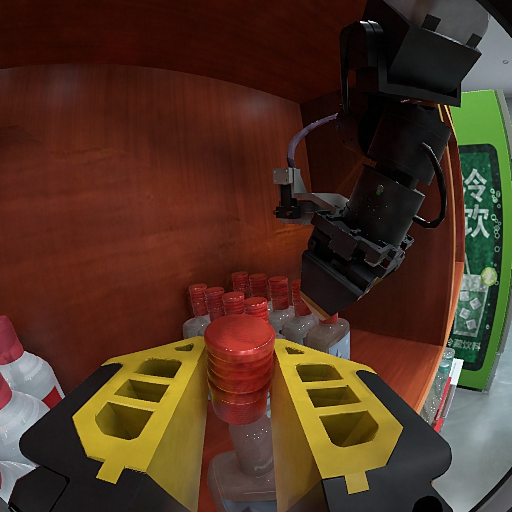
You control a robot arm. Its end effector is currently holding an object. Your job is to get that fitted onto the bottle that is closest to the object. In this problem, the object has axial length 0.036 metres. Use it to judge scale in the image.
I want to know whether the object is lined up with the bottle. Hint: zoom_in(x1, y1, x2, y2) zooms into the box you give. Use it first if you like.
zoom_in(120, 300, 330, 510)
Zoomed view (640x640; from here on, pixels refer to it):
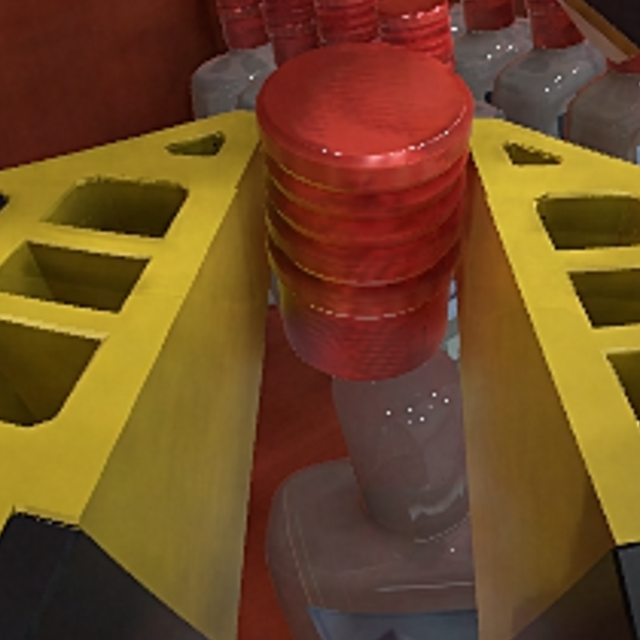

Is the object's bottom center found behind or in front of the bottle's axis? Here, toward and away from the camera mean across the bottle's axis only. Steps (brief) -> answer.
Bottom at (365, 320), bottle at (394, 380)
Gap along the axis ≈ 16.8 mm
Pushed straight on, it lands at (383, 402)
Its miss has a component of 20.0 px toward the viewer
Scale that way ≈ 4.89 px/mm
Offset = 20.0 / 4.89 = 4.1 mm
So: in front

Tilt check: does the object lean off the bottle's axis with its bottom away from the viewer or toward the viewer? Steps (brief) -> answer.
Bottom at (365, 320)
30 mm back along its center line: (364, 142)
If it were straight, that would be at (327, 123)
The difference has a component of 20.1 px toward the viewer
At about 4.34 px/mm, that's 20.1 / 4.34 = 4.6 mm
Its tail end leans asin(4.6 / 30) = 9° that way, so its bottom points away from the viewer
So: away

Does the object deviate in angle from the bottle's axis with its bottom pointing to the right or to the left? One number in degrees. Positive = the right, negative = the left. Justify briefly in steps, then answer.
Bottom at (365, 320)
30 mm back along its center line: (364, 142)
If it were straight, that would be at (327, 123)
The difference has a component of 33.5 px to the right
At about 9.25 px/mm, that's 33.5 / 9.25 = 3.6 mm
Its tail end leans asin(3.6 / 30) = 7° that way, so its bottom points to the left
So: -7
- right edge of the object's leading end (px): (445, 312)
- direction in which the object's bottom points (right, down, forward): [-0.03, 0.95, 0.30]
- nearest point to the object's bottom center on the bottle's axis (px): (378, 298)
